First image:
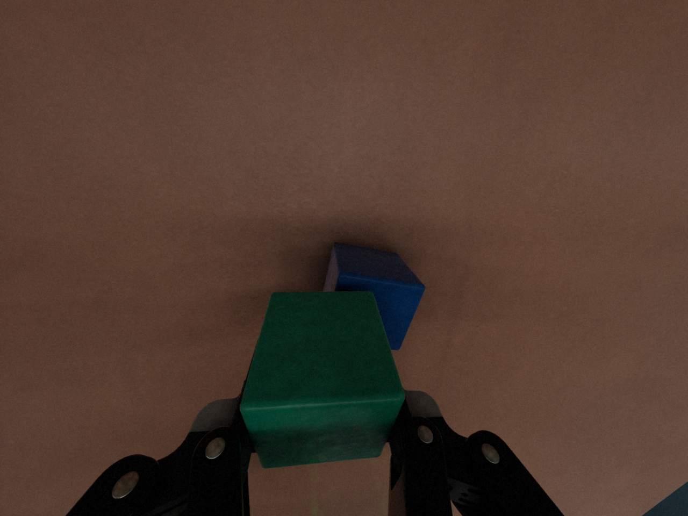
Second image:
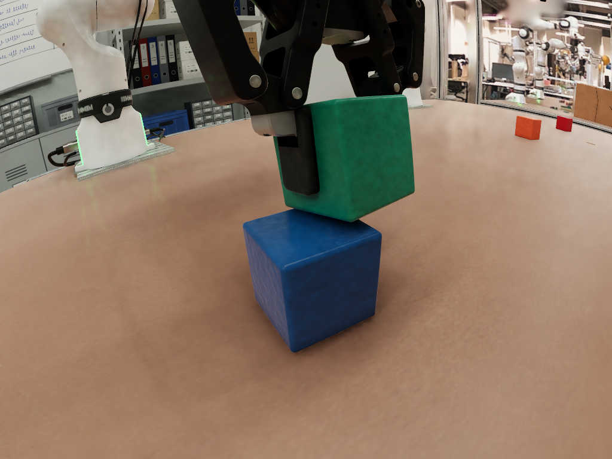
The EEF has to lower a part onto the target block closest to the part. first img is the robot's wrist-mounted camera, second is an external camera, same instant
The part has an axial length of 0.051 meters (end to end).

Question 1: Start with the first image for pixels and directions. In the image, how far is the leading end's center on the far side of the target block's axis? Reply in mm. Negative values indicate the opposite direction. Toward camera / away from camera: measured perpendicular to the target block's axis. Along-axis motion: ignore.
-4.8
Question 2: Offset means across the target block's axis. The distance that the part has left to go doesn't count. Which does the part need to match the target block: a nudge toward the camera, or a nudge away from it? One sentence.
It needs a nudge away from the camera.
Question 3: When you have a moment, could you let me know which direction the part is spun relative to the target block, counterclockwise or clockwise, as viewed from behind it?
Counterclockwise
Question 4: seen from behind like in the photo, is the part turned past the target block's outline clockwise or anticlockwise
anticlockwise
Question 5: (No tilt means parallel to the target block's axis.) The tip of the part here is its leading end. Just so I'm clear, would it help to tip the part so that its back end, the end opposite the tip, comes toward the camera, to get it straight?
Yes
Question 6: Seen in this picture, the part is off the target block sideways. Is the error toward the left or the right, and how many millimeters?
Toward the left, 28.5 mm
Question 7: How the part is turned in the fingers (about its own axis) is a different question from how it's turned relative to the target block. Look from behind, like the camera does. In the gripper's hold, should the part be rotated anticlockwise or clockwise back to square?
It should be rotated clockwise by 3 degrees.
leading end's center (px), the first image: (322,324)
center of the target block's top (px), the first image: (373,317)
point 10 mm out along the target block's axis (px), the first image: (377,329)
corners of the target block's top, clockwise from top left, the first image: (340,273), (427,287), (399,352), (322,344)
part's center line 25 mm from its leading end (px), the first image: (323,368)
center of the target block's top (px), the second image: (308,226)
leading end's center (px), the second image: (350,200)
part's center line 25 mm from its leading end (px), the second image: (344,152)
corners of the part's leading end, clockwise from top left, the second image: (284,207), (349,184), (416,193), (351,224)
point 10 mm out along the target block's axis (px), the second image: (307,206)
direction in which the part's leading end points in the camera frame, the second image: [0.15, 0.92, 0.35]
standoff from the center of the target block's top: 4.2 mm
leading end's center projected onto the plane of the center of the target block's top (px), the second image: (350,207)
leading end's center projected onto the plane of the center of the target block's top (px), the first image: (322,319)
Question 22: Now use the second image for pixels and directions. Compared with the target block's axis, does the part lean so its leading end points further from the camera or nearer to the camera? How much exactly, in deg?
6° nearer
